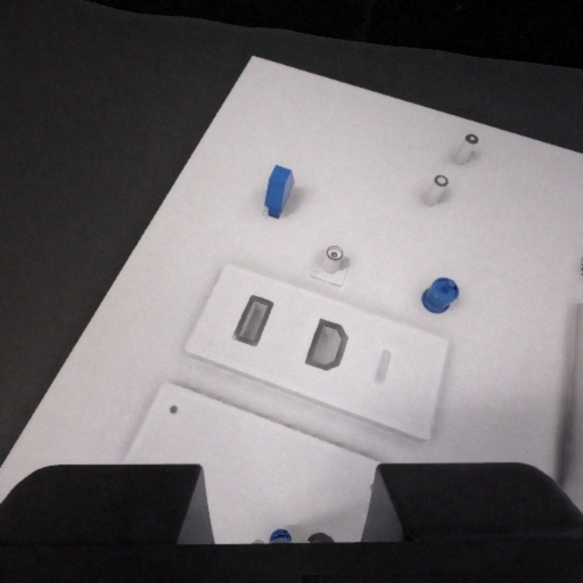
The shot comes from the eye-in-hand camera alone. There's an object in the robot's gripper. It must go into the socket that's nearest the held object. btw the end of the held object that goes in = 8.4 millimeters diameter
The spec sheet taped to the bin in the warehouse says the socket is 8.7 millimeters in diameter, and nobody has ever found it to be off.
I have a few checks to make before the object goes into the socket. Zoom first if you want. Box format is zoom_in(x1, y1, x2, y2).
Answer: zoom_in(180, 423, 340, 583)
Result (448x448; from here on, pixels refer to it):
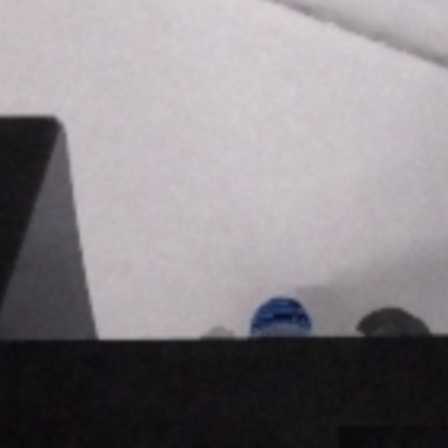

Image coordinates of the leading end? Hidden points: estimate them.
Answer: [280, 329]

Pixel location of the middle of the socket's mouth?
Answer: [393, 360]

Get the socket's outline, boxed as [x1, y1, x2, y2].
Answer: [361, 323, 425, 398]

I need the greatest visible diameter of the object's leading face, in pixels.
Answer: 69 px

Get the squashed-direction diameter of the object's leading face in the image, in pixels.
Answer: 61 px

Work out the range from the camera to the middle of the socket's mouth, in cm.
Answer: 19.4 cm

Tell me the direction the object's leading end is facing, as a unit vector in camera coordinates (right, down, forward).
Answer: [-0.03, 0.25, 0.97]

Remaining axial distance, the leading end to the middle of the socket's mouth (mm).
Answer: Can't tell exactly from nearly end-on: about 0 to 12 mm. A look from the side would help.

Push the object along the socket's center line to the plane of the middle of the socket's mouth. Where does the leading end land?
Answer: [279, 325]

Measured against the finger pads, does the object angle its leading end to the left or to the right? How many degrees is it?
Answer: Hard to tell from this view: probably between 6.0° left and 37.0° right. I'd look again from closer, or from another side.

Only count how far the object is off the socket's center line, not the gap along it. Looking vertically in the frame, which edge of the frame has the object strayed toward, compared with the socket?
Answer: The top edge

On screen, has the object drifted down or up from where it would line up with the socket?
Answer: Up

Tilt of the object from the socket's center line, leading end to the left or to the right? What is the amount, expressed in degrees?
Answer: Unclear from this view: probably between 11.0° left and 33.0° right. A closer look or another angle would help.

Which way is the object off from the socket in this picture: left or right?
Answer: left

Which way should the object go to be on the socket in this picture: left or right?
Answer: right

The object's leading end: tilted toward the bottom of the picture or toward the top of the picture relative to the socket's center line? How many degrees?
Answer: Can't tell exactly from this view: somewhere between 17.0° up and 21.0° down. I'd look again from closer, or from another side.
